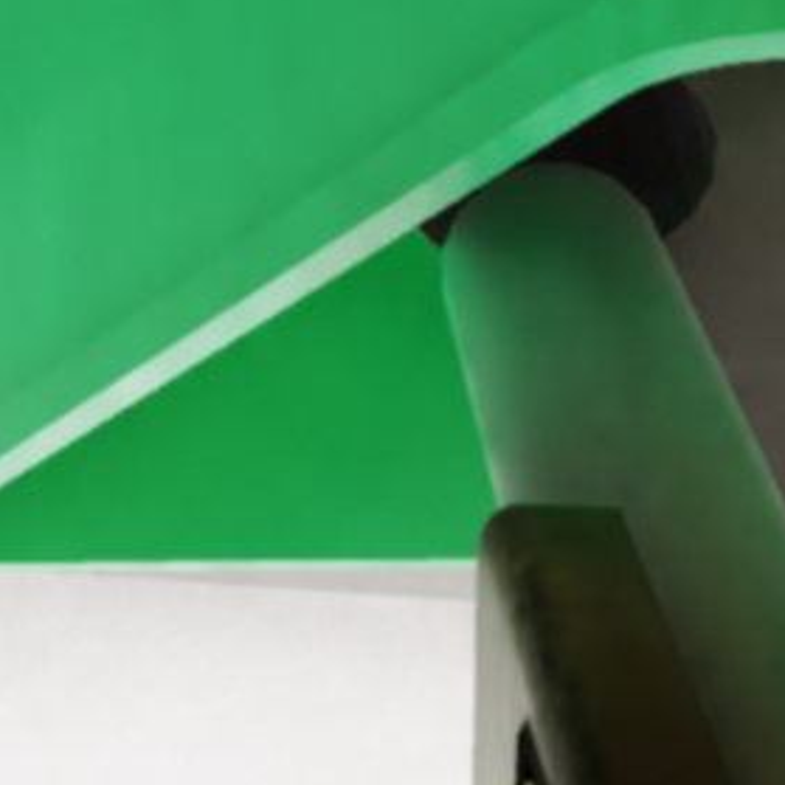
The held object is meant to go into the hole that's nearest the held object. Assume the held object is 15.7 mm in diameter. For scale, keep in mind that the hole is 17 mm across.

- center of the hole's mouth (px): (598, 159)
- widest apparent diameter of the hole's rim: 237 px
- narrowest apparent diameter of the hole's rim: 199 px

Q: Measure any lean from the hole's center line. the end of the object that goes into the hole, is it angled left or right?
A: left

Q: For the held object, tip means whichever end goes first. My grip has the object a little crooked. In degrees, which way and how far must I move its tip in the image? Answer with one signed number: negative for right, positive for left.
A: -3°
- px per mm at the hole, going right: 13.9

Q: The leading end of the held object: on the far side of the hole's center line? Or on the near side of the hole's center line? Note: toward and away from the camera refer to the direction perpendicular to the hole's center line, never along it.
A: far side
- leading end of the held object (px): (548, 260)
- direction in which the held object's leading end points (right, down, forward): [0.04, -0.31, 0.95]
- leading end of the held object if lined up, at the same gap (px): (608, 200)
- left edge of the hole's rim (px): (481, 186)
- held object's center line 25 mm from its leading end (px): (591, 379)
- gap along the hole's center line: 6 mm
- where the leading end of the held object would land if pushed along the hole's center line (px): (539, 219)
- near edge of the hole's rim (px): (575, 58)
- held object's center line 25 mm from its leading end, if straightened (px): (591, 458)

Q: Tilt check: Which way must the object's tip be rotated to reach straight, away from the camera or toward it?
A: The tip must be rotated 13° toward the camera.

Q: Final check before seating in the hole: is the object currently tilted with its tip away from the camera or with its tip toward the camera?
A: It is tilted with its tip 13° away from the camera.
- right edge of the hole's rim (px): (716, 132)
